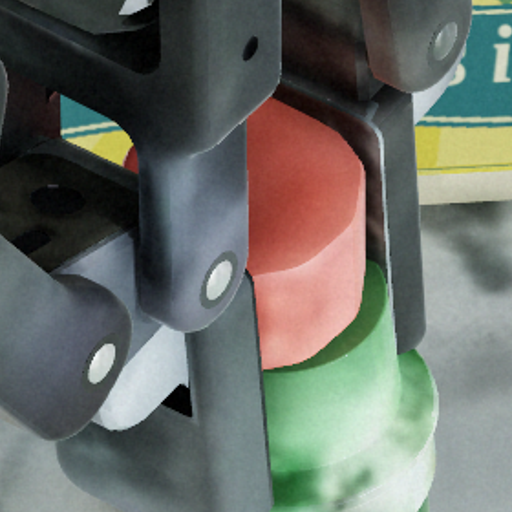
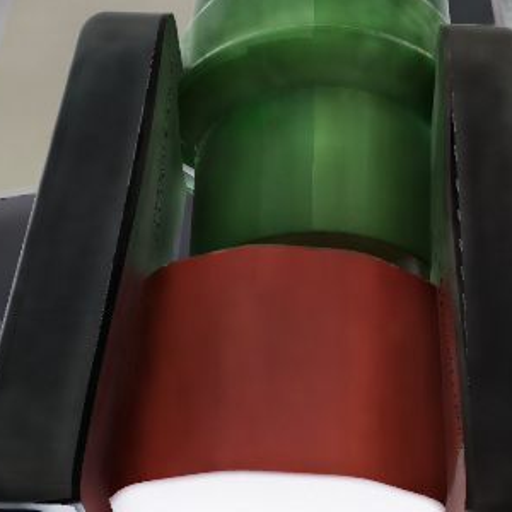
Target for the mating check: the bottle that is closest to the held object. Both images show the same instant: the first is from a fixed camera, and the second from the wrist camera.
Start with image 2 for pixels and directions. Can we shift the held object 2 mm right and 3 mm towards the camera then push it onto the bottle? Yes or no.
No. That move goes the wrong way. Tilt the held object's back end 6° towards the camera, pivoting on its leading end. Move the held object 2 mm right and 3 mm away from the camera. Then guide it straight on.
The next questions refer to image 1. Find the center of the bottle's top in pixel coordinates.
[281, 297]
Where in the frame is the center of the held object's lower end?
[242, 280]
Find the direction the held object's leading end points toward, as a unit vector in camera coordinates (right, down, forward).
[0.03, 0.62, 0.78]
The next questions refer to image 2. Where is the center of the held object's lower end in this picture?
[290, 313]
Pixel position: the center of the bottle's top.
[317, 303]
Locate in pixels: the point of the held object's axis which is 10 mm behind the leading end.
[283, 454]
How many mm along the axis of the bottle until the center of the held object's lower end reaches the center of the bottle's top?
2 mm
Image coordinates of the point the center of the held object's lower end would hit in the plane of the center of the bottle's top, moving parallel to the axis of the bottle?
[292, 283]
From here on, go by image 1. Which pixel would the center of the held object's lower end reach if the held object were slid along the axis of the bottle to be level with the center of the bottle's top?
[244, 298]
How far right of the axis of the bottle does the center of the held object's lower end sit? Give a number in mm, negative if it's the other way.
-4
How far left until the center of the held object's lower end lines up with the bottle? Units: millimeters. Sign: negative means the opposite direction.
-4
